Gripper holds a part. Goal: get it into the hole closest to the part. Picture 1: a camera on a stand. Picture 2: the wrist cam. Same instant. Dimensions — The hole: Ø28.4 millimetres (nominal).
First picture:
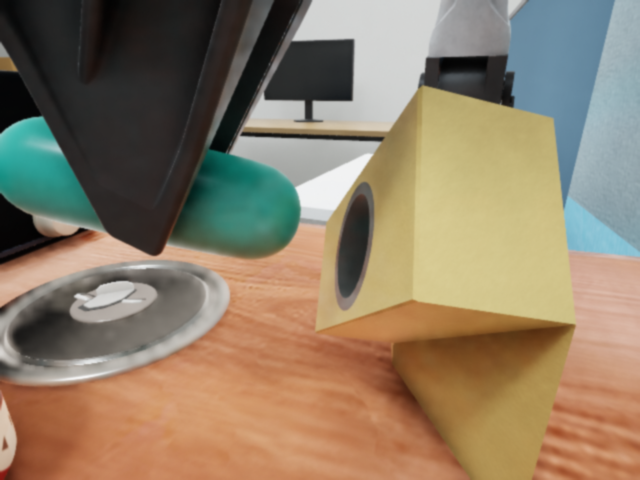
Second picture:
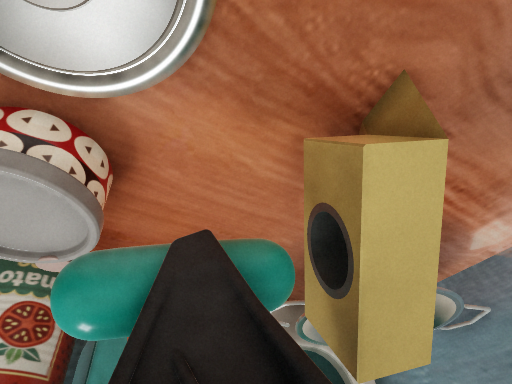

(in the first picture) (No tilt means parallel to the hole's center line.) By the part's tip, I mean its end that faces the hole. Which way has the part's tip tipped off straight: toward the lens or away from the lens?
Toward the lens, by 6°.
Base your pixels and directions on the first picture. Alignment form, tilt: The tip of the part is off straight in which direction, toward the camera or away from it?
The tip is off straight by 6° toward the camera.
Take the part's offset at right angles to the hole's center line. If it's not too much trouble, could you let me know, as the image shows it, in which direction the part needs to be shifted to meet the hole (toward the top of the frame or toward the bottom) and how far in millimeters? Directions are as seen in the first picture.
Toward the bottom of the frame, 4 mm
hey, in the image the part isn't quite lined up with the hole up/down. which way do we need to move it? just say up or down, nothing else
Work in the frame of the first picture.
down
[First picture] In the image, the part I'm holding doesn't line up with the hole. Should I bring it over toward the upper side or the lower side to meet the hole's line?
lower
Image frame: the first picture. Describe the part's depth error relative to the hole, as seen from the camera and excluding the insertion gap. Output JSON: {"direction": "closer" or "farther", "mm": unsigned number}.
{"direction": "closer", "mm": 3}
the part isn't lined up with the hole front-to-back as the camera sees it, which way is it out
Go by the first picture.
forward, toward the camera
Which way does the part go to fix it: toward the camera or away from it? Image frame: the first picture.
Away from the camera, 3 mm.
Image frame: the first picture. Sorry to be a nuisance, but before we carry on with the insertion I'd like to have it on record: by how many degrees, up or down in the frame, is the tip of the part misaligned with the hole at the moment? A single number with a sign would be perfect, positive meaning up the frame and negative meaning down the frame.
-2°
